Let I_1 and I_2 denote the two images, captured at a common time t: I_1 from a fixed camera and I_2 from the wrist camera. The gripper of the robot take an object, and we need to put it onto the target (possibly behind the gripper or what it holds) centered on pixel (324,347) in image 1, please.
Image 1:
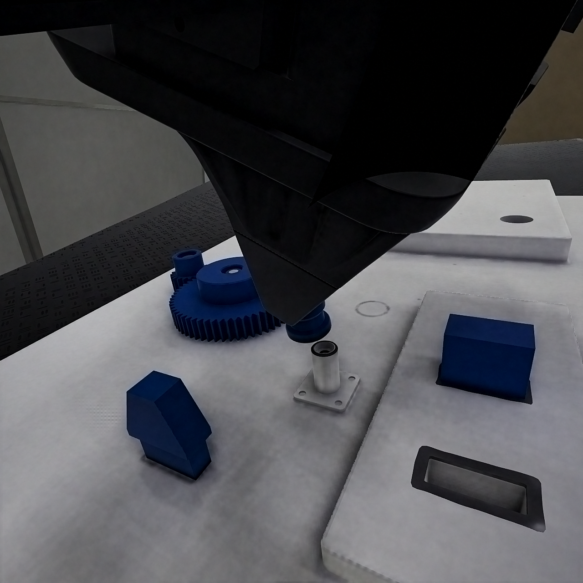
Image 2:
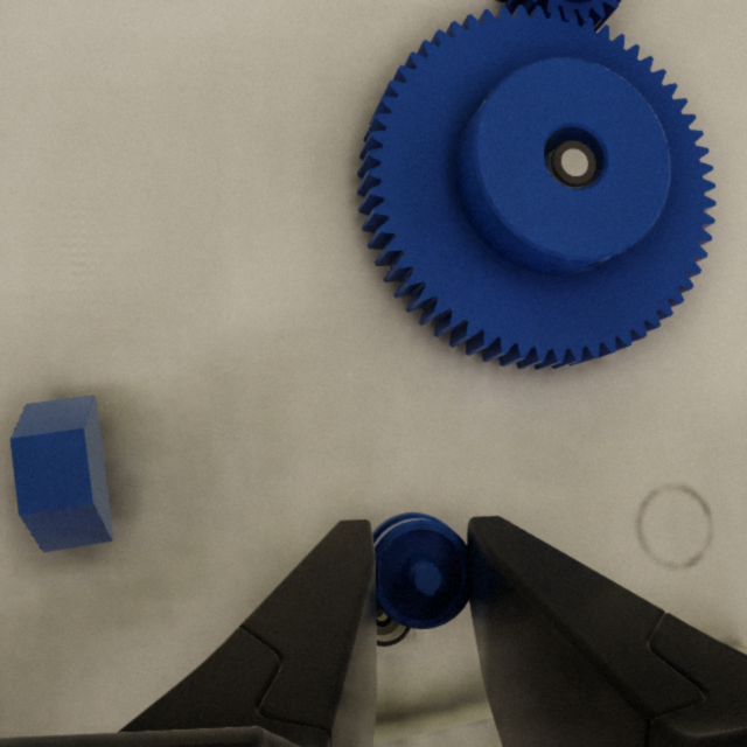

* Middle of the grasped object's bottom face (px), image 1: (309, 328)
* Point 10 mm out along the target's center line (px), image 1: (321, 319)
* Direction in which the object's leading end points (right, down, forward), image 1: [0.21, 0.82, 0.53]
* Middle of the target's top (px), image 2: (385, 617)
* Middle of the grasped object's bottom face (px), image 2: (412, 564)
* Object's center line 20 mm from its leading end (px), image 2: (426, 578)
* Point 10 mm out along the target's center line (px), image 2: (401, 628)
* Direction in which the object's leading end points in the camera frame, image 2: [-0.04, 0.14, 0.99]
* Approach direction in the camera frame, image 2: [-0.20, 0.12, 0.97]
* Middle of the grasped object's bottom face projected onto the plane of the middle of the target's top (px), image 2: (407, 562)
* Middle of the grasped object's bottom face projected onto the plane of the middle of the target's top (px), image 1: (310, 335)

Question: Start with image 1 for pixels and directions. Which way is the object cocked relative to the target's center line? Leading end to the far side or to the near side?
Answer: Far side

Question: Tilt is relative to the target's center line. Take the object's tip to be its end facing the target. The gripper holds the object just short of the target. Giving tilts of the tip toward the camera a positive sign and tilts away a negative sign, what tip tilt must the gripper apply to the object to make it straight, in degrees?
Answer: +7.2°

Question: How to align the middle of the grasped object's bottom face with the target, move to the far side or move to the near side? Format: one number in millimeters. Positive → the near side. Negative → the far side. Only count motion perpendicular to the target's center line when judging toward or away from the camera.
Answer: 7

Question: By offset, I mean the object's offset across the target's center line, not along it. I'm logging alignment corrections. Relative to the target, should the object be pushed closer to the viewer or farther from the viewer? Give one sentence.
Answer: It should be pushed closer to the viewer.
